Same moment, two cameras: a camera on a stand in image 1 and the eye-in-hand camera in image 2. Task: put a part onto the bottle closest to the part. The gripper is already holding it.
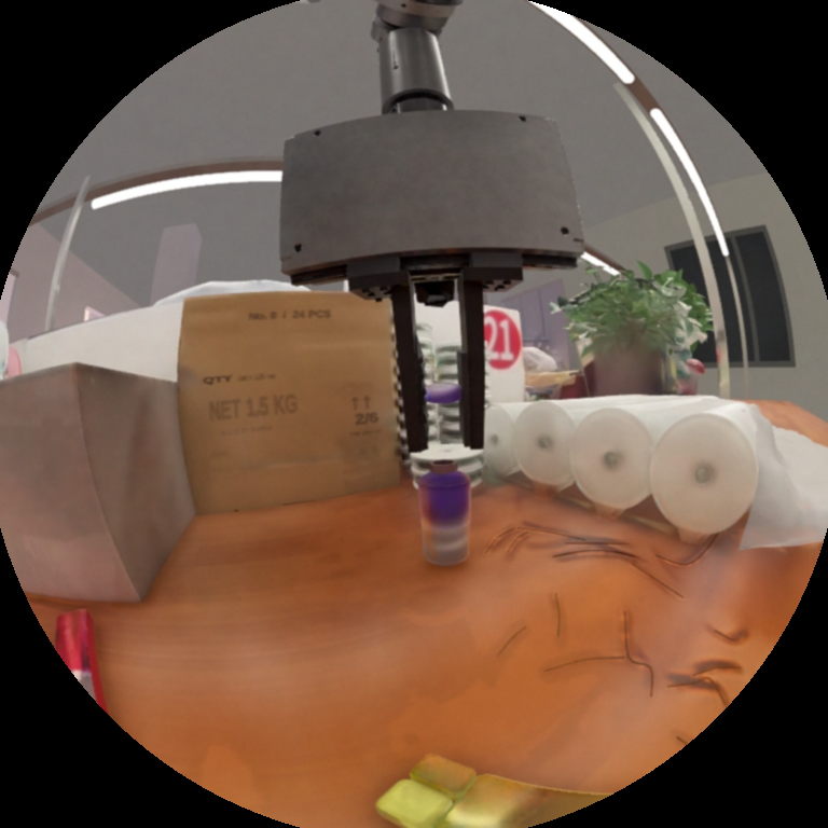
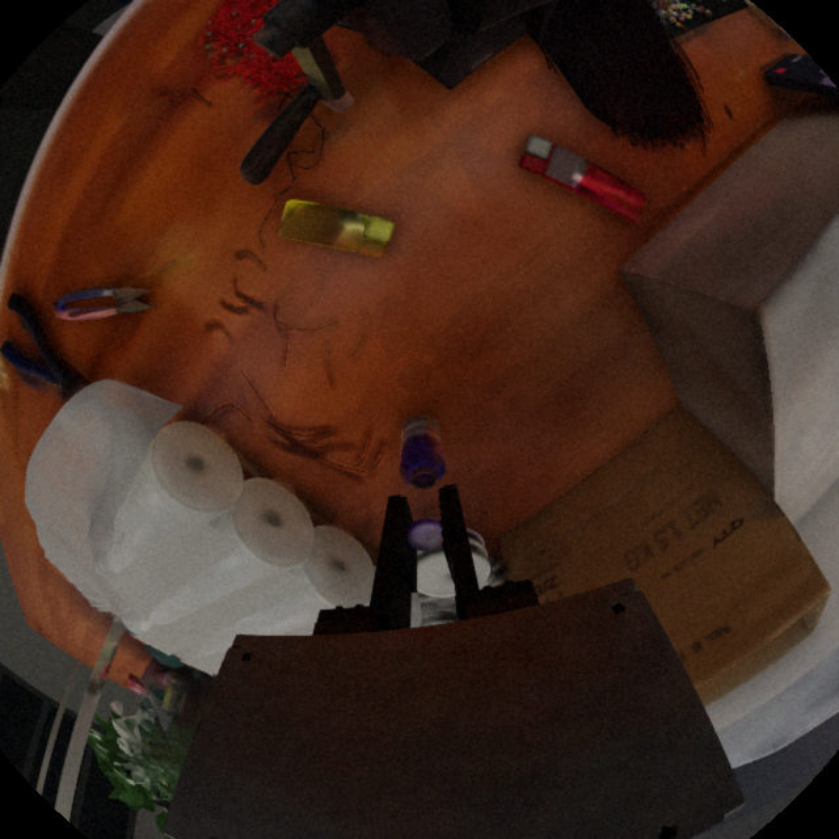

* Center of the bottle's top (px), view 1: (443, 462)
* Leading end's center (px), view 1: (443, 399)
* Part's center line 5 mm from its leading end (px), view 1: (442, 389)
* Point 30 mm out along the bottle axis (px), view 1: (440, 399)
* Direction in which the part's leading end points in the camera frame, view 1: [0.08, 0.95, 0.30]
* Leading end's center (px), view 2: (426, 530)
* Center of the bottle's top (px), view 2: (423, 480)
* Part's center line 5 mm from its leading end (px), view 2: (426, 536)
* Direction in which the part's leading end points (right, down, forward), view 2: [0.01, -0.33, 0.94]
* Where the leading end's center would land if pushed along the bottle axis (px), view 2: (423, 489)
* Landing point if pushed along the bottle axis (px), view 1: (446, 459)
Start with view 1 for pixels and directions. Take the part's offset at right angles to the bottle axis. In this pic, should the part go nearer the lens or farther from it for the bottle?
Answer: Nearer
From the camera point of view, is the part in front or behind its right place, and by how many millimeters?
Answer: Behind, 6.3 mm
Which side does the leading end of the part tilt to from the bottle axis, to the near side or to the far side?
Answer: Far side
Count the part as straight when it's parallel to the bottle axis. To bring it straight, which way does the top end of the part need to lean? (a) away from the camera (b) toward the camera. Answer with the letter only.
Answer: a
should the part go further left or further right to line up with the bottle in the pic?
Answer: further left
